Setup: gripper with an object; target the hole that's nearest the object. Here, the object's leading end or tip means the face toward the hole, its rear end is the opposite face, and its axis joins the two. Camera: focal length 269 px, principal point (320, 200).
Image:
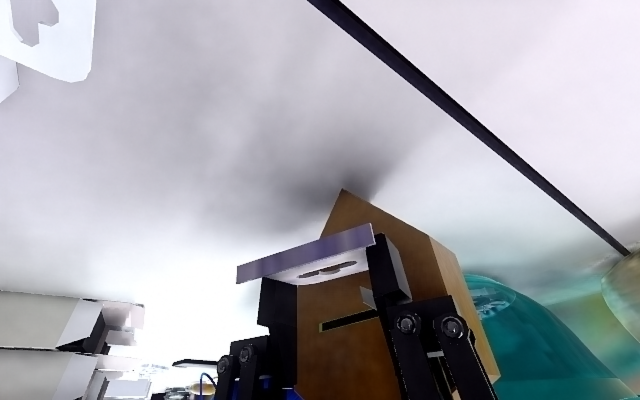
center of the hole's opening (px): (356, 318)
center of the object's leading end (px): (341, 275)
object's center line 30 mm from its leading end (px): (301, 258)
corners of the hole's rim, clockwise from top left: (322, 323), (396, 302), (397, 311), (322, 331)
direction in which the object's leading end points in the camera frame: [0.49, 0.40, 0.77]
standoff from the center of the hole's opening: 17.9 mm
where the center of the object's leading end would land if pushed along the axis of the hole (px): (367, 285)
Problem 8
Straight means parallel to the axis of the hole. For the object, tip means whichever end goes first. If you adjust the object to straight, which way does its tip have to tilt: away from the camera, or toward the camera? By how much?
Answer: Toward the camera, 16.7 degrees
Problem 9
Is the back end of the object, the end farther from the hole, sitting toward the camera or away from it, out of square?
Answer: Toward the camera
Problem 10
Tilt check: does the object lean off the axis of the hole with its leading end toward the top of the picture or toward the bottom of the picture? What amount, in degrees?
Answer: up, 0.4°
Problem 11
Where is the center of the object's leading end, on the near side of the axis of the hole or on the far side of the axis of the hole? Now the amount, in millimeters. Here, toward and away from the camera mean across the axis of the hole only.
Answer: near side, 1.8 mm
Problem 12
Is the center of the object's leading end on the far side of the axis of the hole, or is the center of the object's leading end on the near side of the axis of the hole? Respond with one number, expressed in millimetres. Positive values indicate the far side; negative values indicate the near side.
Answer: -1.8
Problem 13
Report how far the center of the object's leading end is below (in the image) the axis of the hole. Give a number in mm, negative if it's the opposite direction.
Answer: -15.0
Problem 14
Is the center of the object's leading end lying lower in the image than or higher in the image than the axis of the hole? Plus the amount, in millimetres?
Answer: higher, 15.0 mm
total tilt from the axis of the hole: 16.7°
